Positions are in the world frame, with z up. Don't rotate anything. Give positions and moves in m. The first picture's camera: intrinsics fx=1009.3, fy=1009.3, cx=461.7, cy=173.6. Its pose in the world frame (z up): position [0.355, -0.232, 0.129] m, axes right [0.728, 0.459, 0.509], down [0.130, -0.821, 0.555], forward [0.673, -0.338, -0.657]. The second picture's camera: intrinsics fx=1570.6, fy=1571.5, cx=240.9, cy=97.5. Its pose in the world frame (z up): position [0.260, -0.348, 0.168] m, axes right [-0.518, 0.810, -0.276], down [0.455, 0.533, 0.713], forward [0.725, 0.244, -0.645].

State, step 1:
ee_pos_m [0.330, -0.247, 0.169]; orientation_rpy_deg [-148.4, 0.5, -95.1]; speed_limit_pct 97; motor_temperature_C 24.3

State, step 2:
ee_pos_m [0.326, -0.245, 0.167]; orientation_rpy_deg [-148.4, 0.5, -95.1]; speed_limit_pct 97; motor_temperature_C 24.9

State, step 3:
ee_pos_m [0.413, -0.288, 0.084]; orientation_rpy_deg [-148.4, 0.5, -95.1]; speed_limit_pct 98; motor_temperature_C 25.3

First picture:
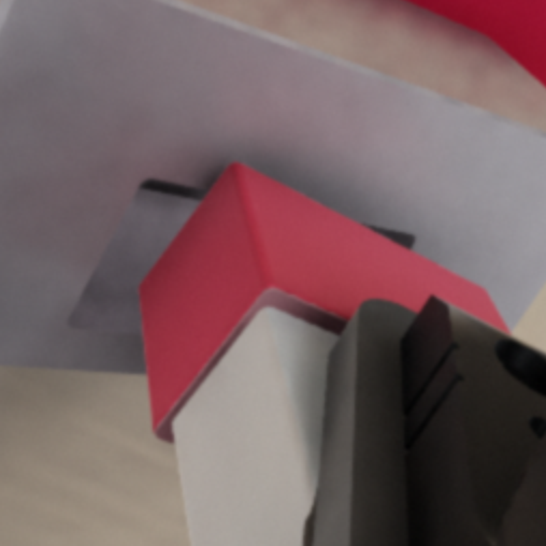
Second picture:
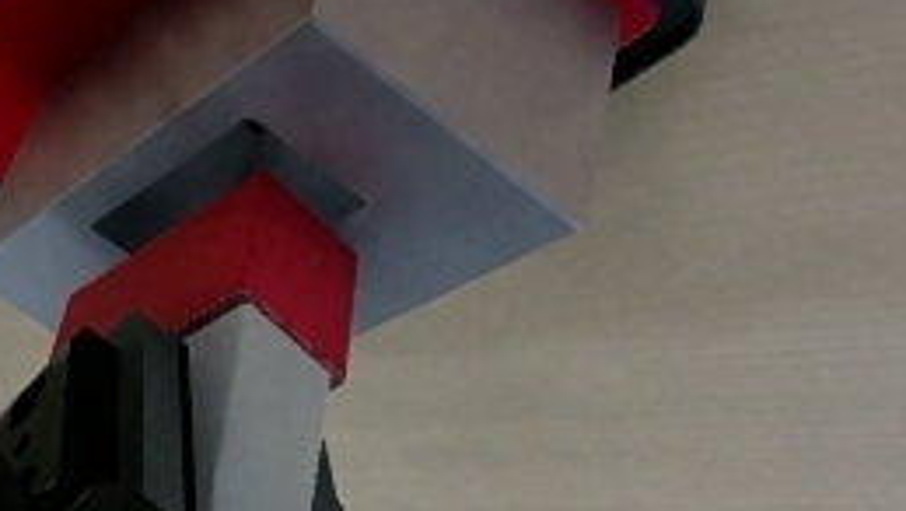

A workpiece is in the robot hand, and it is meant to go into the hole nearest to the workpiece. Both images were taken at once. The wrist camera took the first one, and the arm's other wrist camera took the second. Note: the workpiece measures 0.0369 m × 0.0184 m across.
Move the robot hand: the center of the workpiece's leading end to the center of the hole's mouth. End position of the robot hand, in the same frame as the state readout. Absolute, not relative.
[0.408, -0.291, 0.078]
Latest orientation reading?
[-148.4, 0.5, -95.1]
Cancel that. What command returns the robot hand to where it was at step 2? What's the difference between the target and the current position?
[-0.087, 0.043, 0.083]
